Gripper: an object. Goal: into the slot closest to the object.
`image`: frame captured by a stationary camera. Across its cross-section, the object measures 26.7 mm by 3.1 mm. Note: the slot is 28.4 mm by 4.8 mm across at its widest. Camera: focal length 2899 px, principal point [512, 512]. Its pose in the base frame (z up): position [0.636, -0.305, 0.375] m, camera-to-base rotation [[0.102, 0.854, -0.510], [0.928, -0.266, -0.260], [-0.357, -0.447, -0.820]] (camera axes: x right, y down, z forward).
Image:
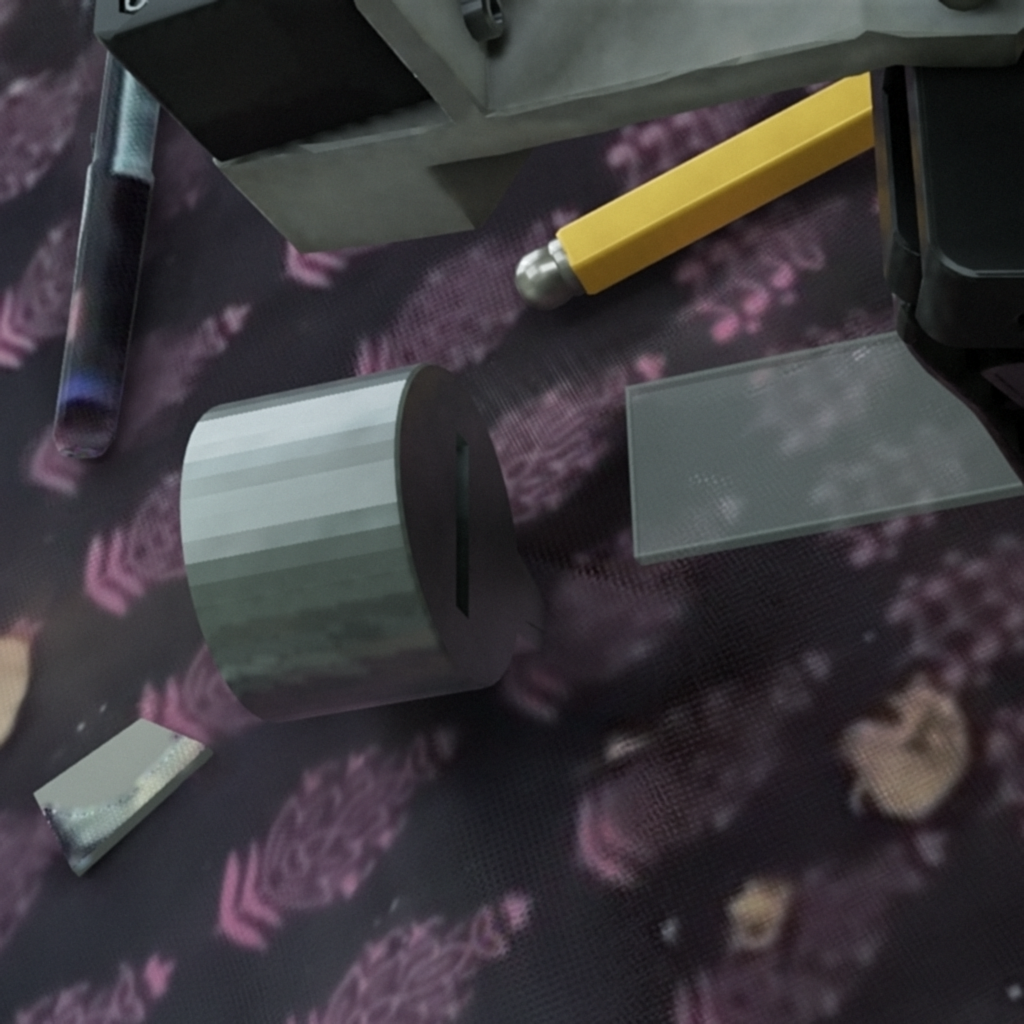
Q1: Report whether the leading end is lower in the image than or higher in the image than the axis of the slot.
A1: Higher
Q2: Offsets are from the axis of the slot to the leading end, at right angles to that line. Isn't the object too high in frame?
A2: Yes
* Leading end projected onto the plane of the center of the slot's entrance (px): [452, 509]
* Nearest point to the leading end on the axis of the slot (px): [641, 489]
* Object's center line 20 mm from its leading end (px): [771, 448]
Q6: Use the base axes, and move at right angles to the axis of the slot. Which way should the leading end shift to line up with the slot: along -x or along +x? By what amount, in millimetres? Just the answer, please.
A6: +x, 0.5 mm
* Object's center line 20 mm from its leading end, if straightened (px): [771, 448]
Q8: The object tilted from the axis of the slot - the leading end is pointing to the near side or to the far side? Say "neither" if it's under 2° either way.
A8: neither
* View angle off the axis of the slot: 71°
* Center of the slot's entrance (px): [462, 523]
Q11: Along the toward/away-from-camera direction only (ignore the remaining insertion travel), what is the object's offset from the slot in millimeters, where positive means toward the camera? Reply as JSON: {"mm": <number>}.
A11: {"mm": 2.9}
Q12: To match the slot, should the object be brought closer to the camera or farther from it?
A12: Farther
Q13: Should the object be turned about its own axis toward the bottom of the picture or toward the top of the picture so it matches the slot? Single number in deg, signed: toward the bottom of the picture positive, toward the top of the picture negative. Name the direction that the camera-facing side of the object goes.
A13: -2
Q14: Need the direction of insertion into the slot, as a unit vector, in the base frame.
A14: [-0.10, -0.99, 0.00]
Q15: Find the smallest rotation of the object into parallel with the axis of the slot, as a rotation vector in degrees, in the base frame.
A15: [0, 0, -1]
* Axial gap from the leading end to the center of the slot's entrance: 26.9 mm
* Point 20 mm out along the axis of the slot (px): [594, 498]
